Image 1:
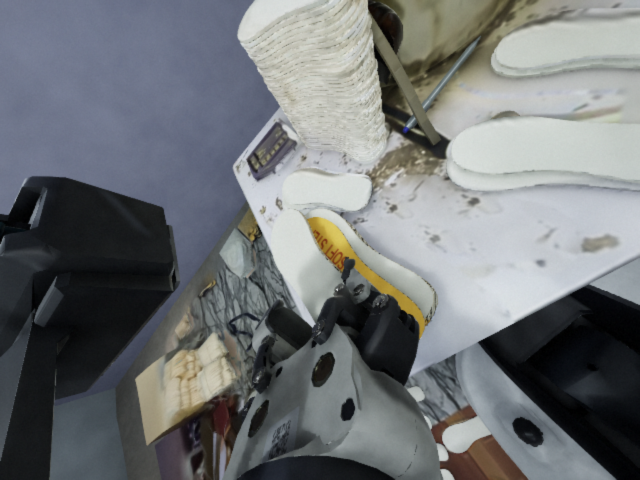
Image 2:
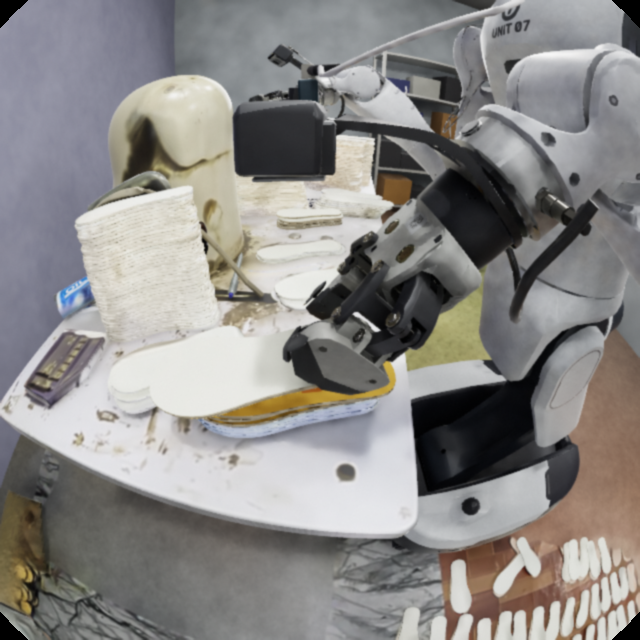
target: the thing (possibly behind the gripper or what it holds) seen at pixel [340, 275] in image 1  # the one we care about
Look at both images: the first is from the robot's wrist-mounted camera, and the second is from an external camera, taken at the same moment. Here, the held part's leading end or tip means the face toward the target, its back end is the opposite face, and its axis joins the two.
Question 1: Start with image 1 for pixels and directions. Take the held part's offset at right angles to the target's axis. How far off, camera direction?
30.5 mm too far from the camera.

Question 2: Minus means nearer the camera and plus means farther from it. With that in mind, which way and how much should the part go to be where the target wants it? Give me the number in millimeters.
-30.5 mm

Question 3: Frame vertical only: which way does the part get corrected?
Toward the bottom

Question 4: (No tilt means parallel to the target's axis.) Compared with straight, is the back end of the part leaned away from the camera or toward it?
Away from the camera
